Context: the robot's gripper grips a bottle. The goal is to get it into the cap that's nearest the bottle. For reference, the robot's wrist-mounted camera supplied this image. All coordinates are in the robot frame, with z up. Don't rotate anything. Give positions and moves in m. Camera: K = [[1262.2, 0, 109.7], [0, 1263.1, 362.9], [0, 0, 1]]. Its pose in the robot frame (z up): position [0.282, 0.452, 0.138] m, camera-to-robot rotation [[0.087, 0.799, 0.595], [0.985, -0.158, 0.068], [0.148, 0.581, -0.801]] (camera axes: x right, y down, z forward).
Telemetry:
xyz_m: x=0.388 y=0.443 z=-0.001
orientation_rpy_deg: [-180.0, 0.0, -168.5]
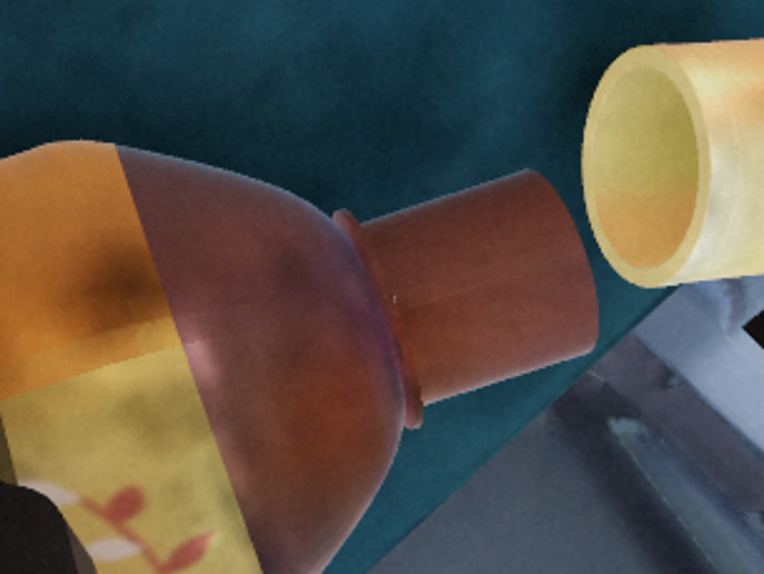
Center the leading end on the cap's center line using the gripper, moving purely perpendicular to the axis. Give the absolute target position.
x=0.379 y=0.444 z=-0.008
